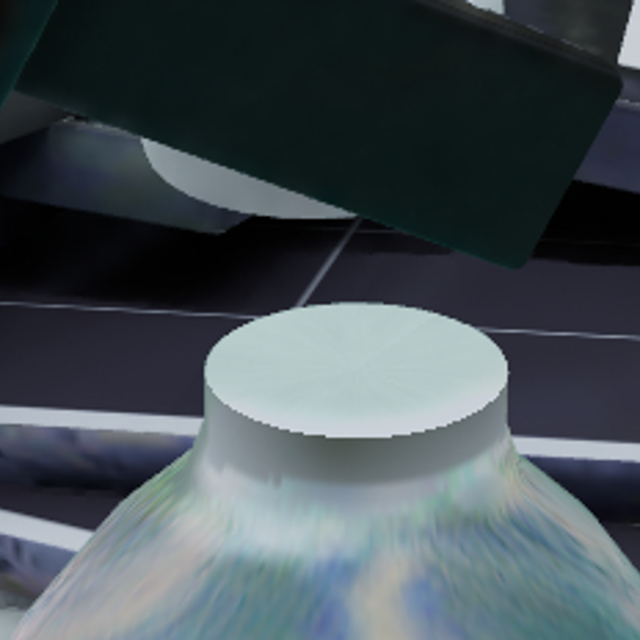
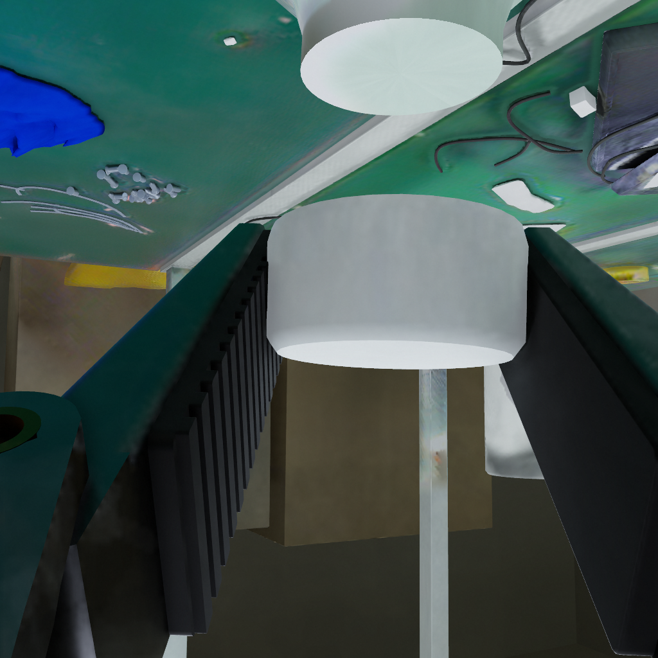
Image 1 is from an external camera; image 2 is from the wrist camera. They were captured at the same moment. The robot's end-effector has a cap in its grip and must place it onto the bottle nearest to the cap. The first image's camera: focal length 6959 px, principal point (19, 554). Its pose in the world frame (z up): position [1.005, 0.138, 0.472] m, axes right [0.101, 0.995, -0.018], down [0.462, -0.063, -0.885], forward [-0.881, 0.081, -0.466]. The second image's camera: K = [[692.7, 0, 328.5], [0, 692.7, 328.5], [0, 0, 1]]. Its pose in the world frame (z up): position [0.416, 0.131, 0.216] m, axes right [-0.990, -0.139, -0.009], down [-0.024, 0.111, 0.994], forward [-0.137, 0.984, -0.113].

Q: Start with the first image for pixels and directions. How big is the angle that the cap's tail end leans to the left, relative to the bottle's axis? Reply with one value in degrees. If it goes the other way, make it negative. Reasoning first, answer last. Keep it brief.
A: Leading end at (324, 136)
10 mm back along its center line: (321, 42)
If it were straight, that would be at (325, 41)
The difference has a component of 3.6 px to the left
At about 10.38 px/mm, that's 3.6 / 10.38 = 0.3 mm
Its tail end leans asin(0.3 / 10) = 2° that way, so its leading end points to the right
Answer: +2
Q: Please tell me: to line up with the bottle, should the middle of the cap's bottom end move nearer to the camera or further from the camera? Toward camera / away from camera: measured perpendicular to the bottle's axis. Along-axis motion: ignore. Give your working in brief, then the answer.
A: The first image: leading end at (324, 136), bottle at (356, 369)
The second image: leading end at (395, 237), bottle at (400, 73)
Let g be the gap along the axis, d the offset away from the first image's camera, and s the offset to the right in the first image
s ≈ -3.2 mm
In the first image it looks 22.5 mm out along the axis: 0.9 g + 0.44 d = 22.5
In the second image it looks -0.7 mm across the axis (right is positive): 0.93 d - 0.38 s = -0.7
Solving: g = 26.0 mm, d = -2.1 mm
Answer: Further
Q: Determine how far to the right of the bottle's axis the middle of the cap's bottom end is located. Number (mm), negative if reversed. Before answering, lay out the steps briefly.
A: Leading end at (324, 136), bottle at (356, 369)
Gap along the axis ≈ 26.1 mm
Pushed straight on, it lands at (324, 378)
Its miss has a component of 32.2 px to the left
Scale that way ≈ 10.12 px/mm
Offset = 32.2 / 10.12 = 3.2 mm
Answer: -3.2
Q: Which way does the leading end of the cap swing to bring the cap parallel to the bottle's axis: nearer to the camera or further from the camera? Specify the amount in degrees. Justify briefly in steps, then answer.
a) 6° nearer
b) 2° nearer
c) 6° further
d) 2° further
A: If it were straight, the cap would be seen about 66° from end-on
It's seen about 64° from end-on
Its tail end leans 66 - 64 = 2° nearer to the camera, so its leading end points further from the camera
Answer: b
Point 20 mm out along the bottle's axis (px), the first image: (357, 185)
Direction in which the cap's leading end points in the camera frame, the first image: [0.05, 0.87, 0.50]
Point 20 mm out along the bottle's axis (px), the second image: (400, 202)
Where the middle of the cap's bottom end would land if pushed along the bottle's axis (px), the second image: (395, 61)
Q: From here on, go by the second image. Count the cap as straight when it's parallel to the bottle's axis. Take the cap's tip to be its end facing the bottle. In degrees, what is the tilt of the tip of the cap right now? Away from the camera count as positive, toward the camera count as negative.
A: +3°
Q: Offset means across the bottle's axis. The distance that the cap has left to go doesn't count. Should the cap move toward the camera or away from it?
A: away
